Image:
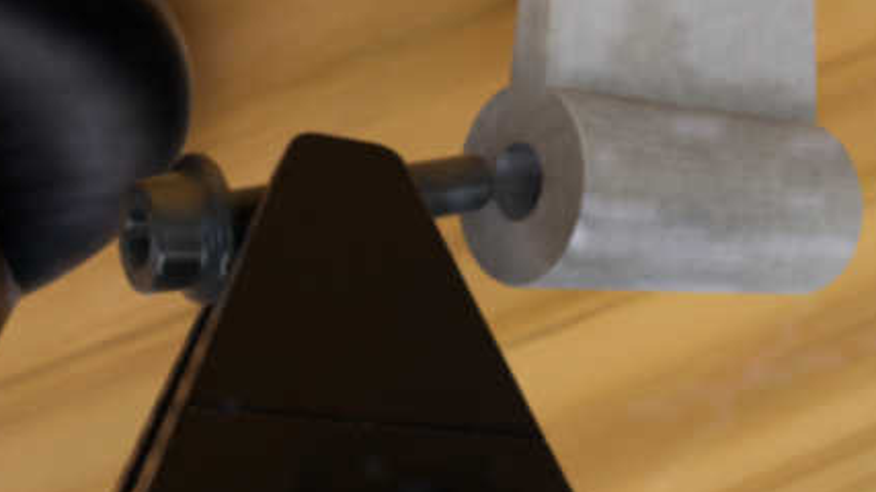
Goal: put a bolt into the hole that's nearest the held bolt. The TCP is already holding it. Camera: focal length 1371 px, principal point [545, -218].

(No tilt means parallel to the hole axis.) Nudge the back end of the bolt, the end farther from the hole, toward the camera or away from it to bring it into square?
Toward the camera
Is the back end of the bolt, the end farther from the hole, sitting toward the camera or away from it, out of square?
Away from it
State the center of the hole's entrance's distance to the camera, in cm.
14.6 cm
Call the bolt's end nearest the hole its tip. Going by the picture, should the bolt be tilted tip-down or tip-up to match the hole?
tip-down
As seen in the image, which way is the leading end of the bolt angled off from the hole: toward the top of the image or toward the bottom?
top
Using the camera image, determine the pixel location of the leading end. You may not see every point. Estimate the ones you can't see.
[478, 181]
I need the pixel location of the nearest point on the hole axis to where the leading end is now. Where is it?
[501, 180]
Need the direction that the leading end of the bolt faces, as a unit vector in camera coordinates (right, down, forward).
[0.78, 0.04, 0.62]
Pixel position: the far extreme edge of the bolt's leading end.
[462, 179]
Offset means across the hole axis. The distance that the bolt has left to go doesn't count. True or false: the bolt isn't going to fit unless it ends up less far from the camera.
True
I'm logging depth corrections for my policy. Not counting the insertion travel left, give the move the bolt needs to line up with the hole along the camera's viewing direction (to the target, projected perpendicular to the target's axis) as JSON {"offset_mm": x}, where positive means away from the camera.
{"offset_mm": -3.8}
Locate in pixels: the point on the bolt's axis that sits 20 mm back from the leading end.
[305, 209]
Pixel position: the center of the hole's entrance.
[517, 181]
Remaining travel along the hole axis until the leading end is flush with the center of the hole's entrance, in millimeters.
2.1 mm
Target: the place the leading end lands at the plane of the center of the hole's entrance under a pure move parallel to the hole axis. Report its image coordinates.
[493, 182]
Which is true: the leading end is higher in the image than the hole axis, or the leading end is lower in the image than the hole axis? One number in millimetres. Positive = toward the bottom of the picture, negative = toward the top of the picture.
+0.3
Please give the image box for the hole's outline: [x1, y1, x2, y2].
[492, 141, 543, 221]
